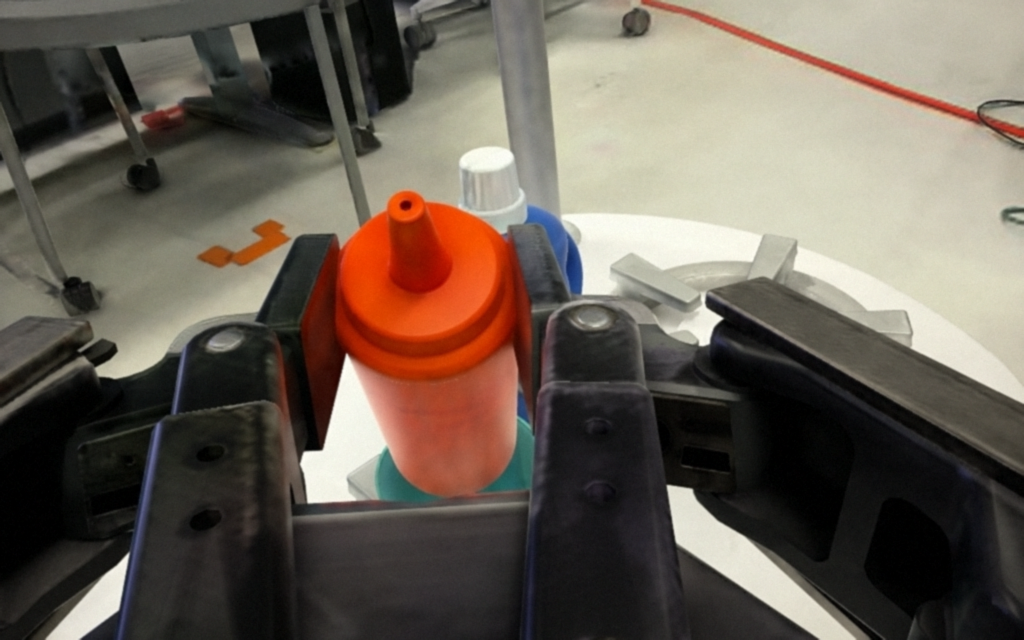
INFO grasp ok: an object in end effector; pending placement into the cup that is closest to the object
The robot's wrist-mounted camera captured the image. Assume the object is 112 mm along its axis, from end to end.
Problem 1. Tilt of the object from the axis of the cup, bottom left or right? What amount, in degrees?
0°
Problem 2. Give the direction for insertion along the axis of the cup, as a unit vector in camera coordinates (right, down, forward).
[0.10, 0.79, 0.61]
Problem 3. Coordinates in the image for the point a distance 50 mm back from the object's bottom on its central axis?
[439, 365]
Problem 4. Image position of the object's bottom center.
[453, 435]
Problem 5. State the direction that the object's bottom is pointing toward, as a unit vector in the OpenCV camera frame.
[-0.01, 0.44, 0.90]
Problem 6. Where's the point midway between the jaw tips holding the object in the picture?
[424, 276]
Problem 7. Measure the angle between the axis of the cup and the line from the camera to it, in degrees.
43°
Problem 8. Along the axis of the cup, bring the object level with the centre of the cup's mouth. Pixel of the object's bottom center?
[458, 462]
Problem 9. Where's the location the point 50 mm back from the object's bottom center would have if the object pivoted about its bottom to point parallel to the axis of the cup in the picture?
[422, 288]
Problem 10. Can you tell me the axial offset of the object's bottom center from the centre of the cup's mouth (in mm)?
11.2 mm
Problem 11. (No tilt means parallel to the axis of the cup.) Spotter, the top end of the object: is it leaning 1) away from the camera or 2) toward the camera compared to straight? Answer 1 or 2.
2
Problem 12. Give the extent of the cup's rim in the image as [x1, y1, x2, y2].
[379, 406, 540, 530]
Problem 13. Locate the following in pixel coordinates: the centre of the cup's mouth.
[459, 463]
